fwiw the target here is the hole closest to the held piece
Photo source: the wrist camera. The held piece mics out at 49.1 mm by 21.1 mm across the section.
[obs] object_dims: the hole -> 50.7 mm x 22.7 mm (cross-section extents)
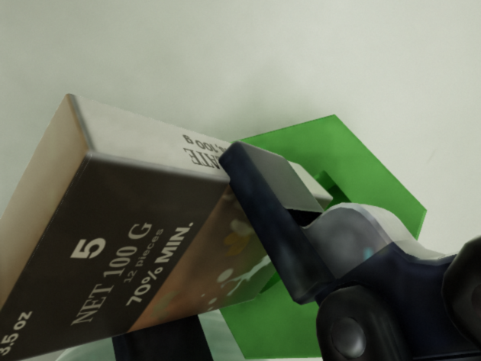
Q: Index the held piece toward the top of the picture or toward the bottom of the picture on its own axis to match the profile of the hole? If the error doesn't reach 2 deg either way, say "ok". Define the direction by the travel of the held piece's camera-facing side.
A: Down
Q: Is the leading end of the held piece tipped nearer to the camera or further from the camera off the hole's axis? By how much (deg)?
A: 14.4 deg nearer
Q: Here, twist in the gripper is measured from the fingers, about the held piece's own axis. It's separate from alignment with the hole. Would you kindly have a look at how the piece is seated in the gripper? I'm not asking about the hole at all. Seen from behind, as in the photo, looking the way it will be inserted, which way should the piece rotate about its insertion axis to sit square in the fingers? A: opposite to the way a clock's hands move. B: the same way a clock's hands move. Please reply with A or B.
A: B
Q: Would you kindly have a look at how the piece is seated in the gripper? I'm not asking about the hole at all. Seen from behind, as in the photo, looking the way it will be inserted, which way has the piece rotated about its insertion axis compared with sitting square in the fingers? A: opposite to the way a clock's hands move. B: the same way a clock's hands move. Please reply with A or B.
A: A
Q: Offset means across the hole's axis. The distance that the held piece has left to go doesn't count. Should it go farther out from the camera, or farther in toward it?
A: Farther in toward the camera, 2.6 mm.
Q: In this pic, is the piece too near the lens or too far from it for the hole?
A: Too far
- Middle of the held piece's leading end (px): (276, 231)
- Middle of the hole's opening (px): (291, 231)
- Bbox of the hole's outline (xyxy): [230, 167, 360, 297]
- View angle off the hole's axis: 20.8 deg
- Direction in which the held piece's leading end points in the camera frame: [0.57, 0.20, 0.79]
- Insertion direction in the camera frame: [0.35, 0.23, 0.91]
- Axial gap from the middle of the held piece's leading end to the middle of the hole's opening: 8.9 mm
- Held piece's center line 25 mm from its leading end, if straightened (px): (241, 231)
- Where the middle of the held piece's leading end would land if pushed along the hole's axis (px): (285, 231)
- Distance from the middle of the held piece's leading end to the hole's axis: 2.6 mm
